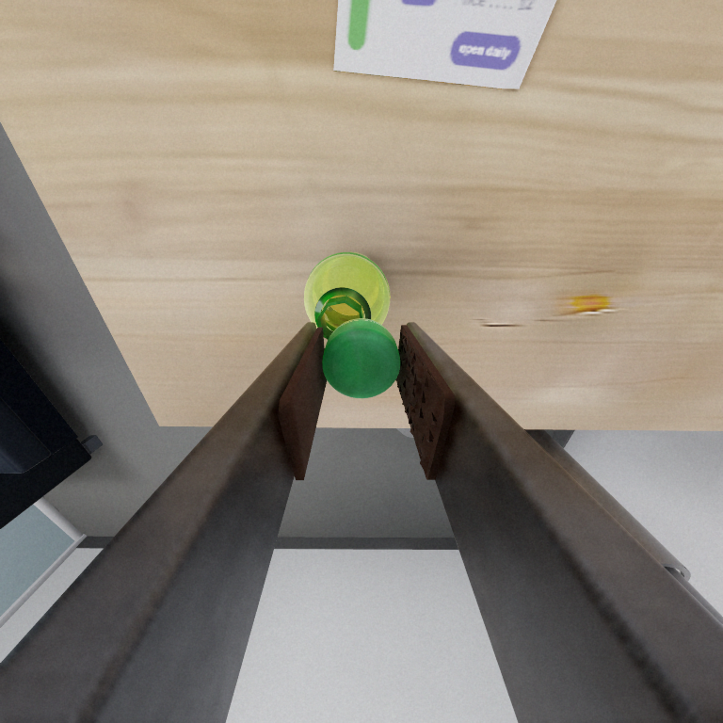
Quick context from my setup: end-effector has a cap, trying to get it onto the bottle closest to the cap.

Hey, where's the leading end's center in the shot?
[361, 351]
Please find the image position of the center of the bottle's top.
[341, 324]
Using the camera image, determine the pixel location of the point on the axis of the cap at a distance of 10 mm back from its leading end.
[361, 361]
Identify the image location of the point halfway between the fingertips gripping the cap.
[361, 354]
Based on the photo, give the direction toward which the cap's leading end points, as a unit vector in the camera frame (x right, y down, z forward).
[-0.01, -0.44, 0.90]
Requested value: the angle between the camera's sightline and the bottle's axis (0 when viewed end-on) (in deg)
18
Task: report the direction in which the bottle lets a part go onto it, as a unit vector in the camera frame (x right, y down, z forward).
[0.00, -0.45, 0.89]
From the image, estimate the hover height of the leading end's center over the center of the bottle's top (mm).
23.6
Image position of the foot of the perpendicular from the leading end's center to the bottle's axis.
[336, 340]
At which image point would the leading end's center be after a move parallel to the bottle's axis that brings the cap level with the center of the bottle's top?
[361, 333]
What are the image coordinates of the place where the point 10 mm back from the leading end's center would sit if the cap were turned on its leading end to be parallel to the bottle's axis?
[361, 362]
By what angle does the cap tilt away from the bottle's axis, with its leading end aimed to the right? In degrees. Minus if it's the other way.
0
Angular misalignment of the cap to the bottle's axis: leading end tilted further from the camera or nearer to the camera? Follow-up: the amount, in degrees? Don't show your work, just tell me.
1 degree further
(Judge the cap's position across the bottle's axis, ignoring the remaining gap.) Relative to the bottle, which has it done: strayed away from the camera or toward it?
away
